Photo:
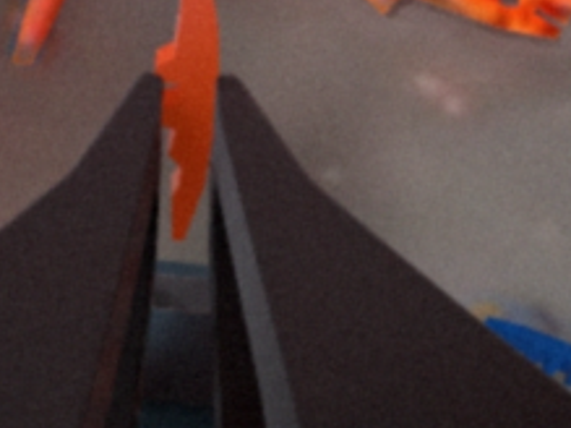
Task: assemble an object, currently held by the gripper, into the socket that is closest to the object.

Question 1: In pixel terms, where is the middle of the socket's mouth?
(188, 294)

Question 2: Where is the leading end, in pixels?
(178, 230)

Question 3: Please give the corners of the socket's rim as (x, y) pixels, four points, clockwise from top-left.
(154, 274), (222, 281), (223, 313), (152, 306)

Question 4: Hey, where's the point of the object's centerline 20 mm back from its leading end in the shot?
(187, 115)

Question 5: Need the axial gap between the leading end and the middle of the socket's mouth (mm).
12.6

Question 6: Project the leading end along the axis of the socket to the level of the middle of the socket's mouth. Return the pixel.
(168, 292)

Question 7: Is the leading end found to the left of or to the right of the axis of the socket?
Left

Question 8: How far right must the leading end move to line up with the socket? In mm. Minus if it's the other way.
3.2

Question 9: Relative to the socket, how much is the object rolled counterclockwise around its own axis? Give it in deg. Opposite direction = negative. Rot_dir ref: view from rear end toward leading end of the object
1.0

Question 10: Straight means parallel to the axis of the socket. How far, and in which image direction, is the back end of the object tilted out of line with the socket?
4.2° to the left

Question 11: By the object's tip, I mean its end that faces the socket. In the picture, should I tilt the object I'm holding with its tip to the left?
Yes

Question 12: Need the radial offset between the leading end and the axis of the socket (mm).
3.2
